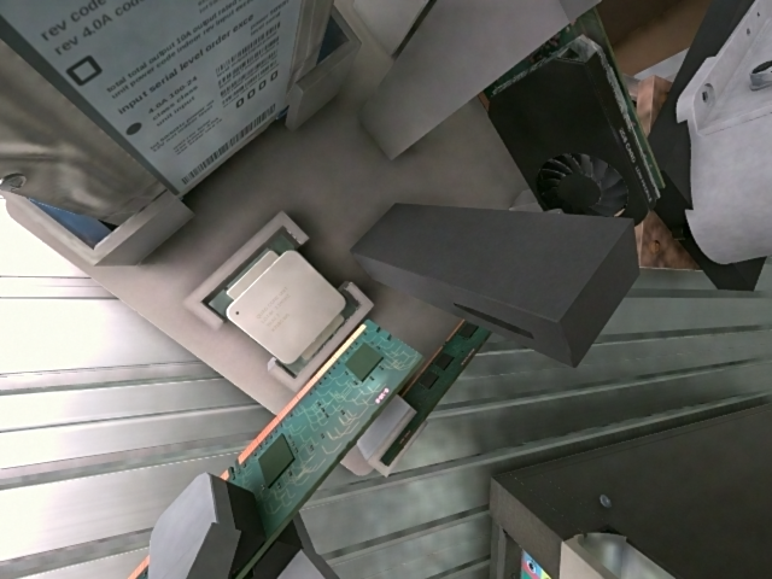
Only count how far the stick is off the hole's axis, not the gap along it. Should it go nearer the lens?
No

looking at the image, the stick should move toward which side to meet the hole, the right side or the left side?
the right side
